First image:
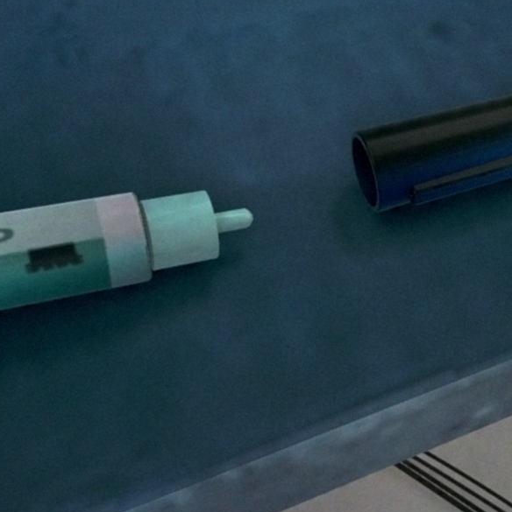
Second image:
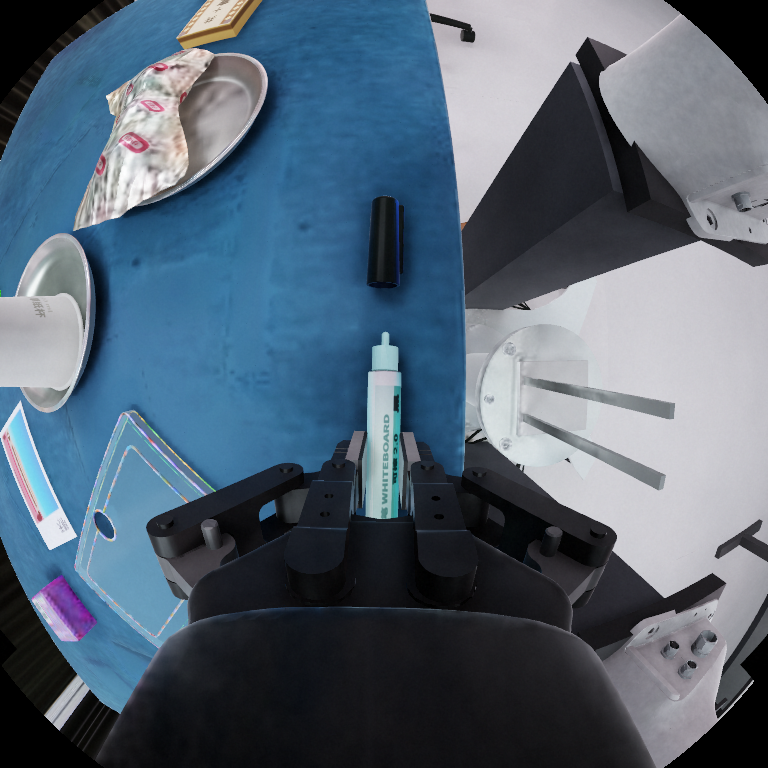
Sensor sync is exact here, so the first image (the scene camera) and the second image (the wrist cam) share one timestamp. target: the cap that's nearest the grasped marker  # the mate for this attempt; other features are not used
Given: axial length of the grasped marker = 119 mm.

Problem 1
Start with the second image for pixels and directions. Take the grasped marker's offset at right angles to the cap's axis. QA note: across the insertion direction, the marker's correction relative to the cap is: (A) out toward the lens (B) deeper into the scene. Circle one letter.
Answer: A
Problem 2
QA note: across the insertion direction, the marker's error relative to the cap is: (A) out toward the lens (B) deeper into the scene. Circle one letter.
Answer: B
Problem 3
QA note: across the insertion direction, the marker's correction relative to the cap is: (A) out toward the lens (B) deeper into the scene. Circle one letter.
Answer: A
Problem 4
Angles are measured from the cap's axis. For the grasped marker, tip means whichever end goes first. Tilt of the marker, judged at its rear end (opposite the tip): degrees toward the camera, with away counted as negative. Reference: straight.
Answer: 9°
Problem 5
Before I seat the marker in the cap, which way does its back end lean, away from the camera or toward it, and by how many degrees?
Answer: Toward the camera, by 9 degrees.
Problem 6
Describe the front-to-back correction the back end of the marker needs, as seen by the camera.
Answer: Leaning away from the camera
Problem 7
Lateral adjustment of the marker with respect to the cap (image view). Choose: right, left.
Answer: Left
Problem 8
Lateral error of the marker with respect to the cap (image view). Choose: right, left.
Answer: Right
